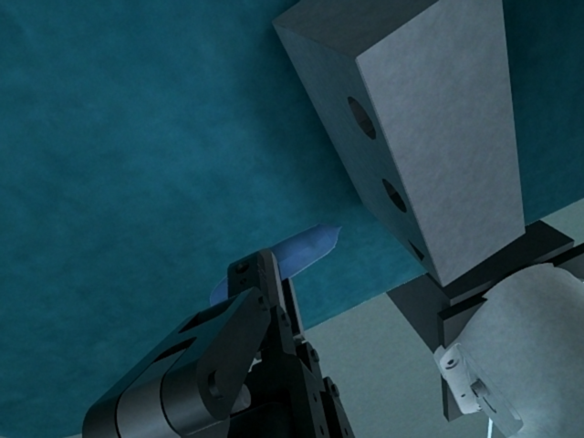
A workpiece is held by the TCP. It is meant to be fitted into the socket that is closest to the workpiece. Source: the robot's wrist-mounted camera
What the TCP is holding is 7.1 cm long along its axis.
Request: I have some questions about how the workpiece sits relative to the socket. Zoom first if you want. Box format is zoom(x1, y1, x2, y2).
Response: zoom(240, 140, 430, 330)
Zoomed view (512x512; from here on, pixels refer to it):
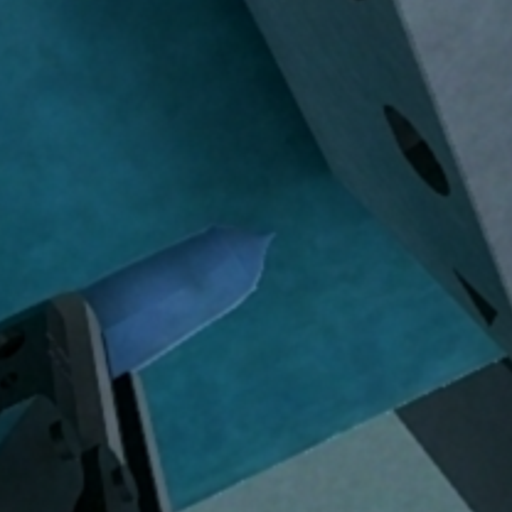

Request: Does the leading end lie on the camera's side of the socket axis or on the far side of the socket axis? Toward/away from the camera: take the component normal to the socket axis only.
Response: far side

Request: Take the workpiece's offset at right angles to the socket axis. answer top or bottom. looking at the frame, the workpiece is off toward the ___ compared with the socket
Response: top

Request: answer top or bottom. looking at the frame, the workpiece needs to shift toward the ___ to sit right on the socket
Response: bottom

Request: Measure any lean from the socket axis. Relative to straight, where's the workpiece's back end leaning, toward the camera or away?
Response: It's leaning toward the camera.

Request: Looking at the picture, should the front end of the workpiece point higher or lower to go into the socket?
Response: higher

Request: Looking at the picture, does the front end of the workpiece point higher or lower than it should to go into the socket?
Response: lower
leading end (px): (277, 231)
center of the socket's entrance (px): (415, 151)
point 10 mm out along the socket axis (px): (365, 184)
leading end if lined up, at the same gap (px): (284, 239)
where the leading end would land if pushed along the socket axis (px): (404, 146)
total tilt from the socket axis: 5°
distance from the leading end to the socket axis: 4.8 mm
